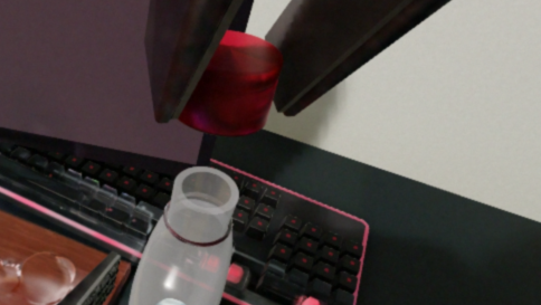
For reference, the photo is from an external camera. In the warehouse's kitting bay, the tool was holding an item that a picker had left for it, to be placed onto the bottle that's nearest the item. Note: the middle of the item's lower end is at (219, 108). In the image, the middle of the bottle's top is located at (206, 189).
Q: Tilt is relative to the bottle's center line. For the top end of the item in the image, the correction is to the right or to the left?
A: right

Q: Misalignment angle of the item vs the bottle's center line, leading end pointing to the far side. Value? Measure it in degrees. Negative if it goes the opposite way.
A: -4

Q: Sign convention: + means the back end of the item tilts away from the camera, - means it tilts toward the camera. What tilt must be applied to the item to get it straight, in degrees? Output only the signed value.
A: -4

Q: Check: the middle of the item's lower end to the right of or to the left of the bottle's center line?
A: Left

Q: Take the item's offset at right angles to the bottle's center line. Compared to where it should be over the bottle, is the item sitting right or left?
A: left

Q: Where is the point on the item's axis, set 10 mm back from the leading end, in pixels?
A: (225, 77)

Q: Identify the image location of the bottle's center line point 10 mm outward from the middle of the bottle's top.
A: (212, 169)

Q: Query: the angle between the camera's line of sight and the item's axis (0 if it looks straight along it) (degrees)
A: 61

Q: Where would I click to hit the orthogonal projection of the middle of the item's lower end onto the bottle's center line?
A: (229, 109)

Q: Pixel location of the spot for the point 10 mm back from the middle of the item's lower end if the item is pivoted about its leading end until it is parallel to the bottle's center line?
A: (227, 78)
